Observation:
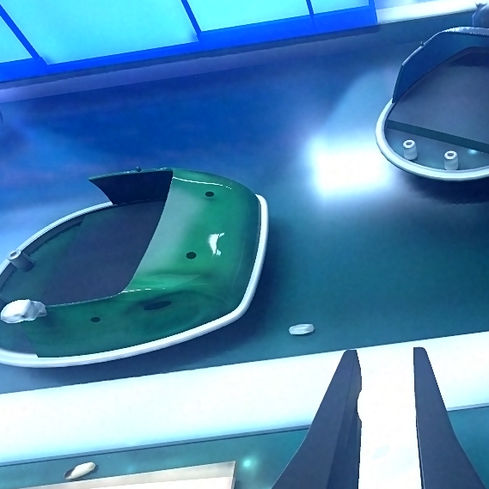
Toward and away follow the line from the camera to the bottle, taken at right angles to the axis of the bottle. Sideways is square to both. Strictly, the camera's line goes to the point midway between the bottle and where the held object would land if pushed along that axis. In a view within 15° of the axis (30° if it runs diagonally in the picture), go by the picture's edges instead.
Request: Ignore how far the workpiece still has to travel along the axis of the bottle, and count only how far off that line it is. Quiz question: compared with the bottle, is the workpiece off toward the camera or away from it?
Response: Away from it
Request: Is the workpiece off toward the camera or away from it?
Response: away
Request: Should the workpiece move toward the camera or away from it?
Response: toward
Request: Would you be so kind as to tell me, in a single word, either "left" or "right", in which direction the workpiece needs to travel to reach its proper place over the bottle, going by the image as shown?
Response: left
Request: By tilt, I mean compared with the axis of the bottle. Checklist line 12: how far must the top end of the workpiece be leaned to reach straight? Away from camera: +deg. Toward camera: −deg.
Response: 16°
